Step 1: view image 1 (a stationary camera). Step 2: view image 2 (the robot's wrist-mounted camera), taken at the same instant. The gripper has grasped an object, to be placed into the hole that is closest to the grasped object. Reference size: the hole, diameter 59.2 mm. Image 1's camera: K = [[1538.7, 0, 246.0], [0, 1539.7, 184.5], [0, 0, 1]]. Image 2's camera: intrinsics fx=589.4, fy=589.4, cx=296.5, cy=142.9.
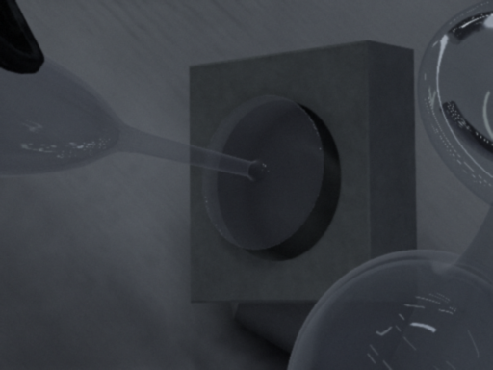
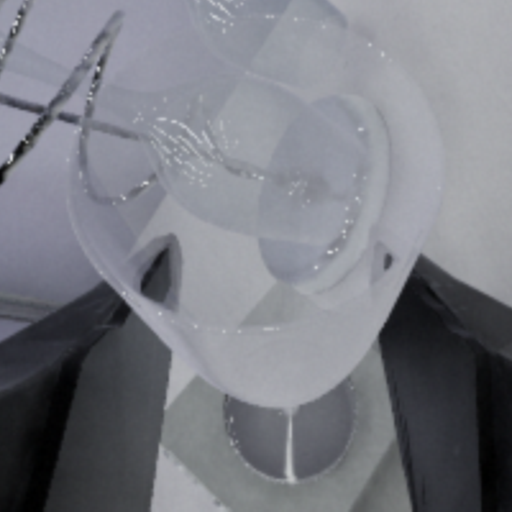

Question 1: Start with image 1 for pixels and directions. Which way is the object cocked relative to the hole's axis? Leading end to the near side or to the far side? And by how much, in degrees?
far side, 0.6 degrees
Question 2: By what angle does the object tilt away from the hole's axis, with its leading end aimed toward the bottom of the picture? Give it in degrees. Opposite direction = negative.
5.6
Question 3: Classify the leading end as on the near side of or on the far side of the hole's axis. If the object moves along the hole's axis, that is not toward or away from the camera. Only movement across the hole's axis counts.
far side
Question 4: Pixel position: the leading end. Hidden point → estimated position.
(262,172)
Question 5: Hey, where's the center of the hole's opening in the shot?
(276,180)
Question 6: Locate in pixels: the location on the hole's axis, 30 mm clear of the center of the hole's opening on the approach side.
(222,176)
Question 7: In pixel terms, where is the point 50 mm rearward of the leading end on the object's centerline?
(170,149)
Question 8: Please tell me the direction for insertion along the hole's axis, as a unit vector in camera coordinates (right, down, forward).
[0.65, 0.05, 0.75]
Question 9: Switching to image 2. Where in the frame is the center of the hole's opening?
(290,404)
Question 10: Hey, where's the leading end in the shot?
(291,409)
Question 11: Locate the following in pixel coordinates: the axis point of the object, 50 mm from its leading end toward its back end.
(287,383)
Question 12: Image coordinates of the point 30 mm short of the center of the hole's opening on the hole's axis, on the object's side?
(294,384)
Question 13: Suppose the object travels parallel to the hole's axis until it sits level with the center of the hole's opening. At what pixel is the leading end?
(290,412)
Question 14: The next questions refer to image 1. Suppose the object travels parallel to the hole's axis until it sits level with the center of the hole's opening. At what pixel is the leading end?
(272,173)
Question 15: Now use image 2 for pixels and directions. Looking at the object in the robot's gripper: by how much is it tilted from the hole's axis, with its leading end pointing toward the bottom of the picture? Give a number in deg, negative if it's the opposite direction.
-3.6
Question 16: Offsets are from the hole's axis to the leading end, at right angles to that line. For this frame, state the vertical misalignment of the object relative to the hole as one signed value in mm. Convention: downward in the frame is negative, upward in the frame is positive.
-4 mm
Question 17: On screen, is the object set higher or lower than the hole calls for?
lower
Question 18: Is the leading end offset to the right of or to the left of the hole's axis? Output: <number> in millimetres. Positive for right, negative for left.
0
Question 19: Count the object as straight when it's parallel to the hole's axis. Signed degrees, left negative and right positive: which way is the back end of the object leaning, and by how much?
-4.3°
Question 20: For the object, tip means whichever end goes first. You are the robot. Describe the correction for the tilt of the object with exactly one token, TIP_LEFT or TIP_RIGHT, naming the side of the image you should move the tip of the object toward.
TIP_LEFT
